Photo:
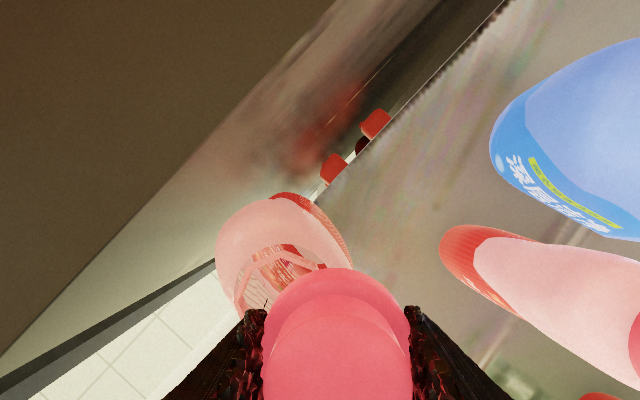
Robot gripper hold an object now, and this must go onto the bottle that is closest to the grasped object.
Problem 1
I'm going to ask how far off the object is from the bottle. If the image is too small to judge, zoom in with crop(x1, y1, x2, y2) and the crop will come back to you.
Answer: crop(150, 30, 520, 400)
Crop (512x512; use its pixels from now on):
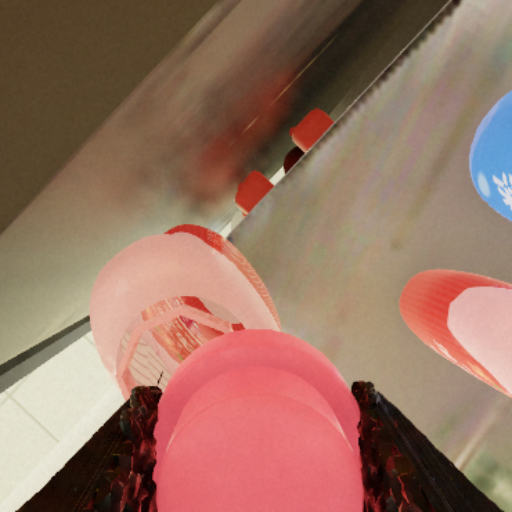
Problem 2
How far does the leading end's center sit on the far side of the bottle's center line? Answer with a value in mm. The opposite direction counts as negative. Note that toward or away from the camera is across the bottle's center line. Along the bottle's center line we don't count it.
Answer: 0
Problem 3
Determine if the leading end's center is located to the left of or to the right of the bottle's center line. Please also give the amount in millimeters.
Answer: right, 17 mm
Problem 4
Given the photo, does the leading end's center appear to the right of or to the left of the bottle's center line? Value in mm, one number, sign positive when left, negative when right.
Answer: -17
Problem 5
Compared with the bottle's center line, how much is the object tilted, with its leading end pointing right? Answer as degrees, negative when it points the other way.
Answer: 1
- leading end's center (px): (256, 428)
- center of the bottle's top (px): (181, 375)
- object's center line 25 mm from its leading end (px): (259, 492)
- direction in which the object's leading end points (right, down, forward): [0.03, 0.01, 1.00]
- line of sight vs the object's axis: 19°
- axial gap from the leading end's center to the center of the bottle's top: 26 mm
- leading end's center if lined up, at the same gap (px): (166, 414)
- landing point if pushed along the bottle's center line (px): (253, 387)
